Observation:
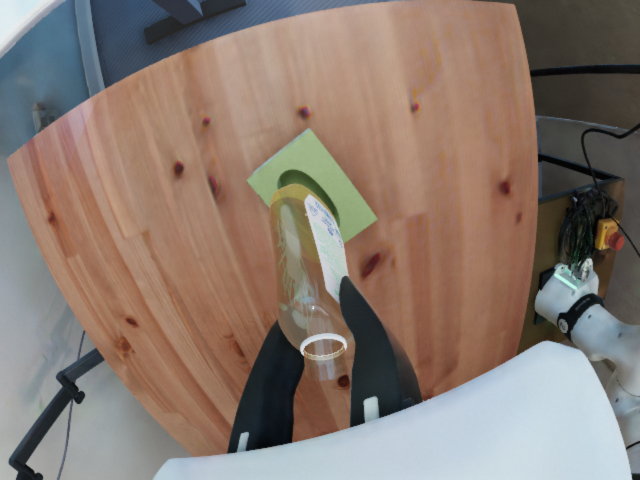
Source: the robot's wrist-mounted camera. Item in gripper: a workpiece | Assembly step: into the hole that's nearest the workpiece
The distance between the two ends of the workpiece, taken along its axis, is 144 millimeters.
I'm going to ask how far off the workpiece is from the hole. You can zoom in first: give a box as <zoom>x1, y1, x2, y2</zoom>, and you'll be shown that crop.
<zoom>150, 120, 460, 430</zoom>
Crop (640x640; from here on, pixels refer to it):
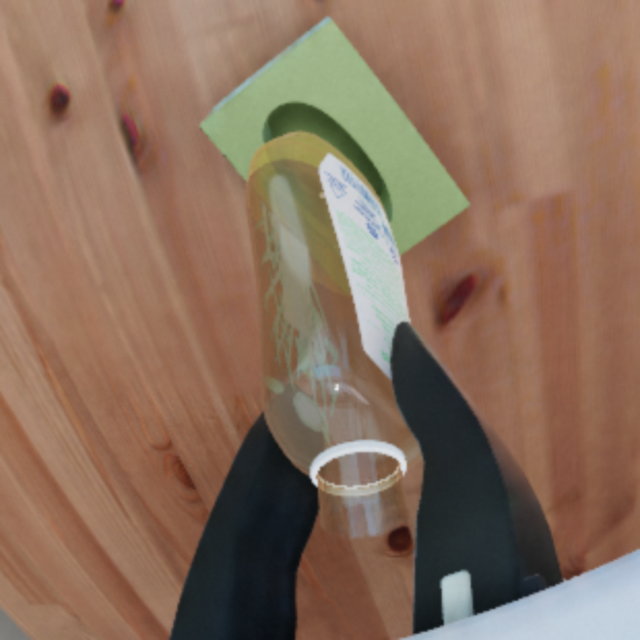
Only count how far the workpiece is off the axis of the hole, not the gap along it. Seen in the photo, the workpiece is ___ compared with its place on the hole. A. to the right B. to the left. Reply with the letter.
B
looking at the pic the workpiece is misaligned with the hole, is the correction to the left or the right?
to the right
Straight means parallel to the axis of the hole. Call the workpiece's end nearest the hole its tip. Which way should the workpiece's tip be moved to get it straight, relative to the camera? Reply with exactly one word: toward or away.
away
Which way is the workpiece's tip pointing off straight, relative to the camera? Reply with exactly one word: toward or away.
toward
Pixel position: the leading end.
(322, 192)
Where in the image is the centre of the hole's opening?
(329, 174)
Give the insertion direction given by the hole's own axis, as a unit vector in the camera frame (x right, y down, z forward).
[-0.07, -0.39, 0.92]
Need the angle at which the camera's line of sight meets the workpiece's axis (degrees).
34°
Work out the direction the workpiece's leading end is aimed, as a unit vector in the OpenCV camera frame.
[-0.10, -0.62, 0.77]
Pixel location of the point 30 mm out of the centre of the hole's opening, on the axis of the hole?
(332, 194)
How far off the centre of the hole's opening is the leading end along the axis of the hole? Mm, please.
Hard to tell from this far: probably 25 to 54 mm. A closer look would settle it.
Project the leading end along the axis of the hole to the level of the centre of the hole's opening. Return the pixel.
(320, 171)
